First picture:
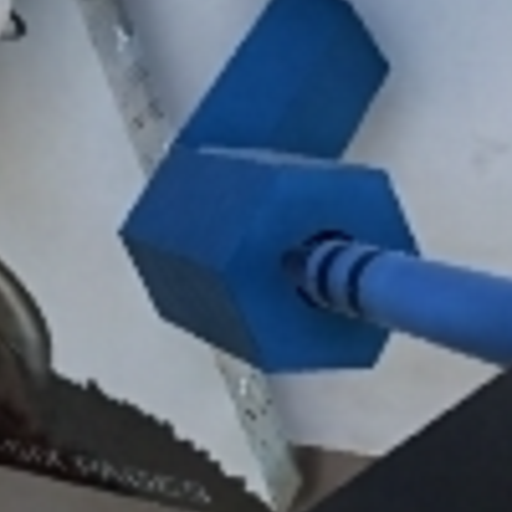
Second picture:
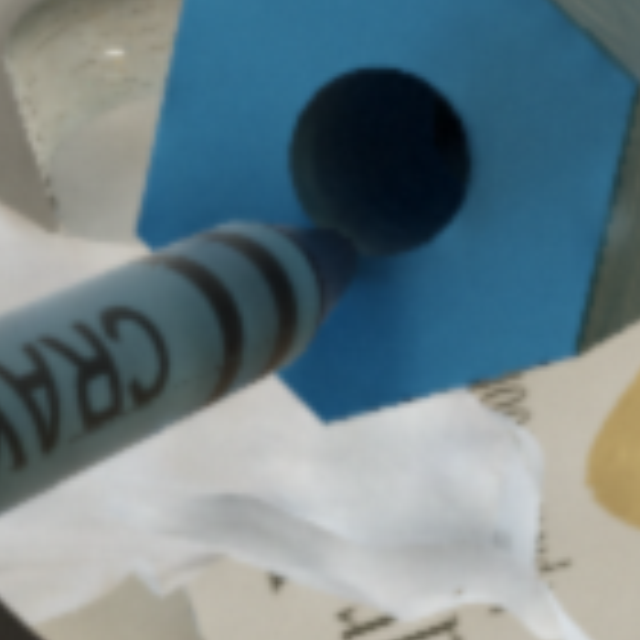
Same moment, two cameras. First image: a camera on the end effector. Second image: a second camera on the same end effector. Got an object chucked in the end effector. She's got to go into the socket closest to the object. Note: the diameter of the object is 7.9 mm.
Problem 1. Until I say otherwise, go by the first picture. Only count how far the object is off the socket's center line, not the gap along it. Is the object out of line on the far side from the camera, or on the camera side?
On the camera side, 5.8 mm.
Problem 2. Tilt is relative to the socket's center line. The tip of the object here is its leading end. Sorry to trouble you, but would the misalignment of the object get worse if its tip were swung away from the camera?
Yes
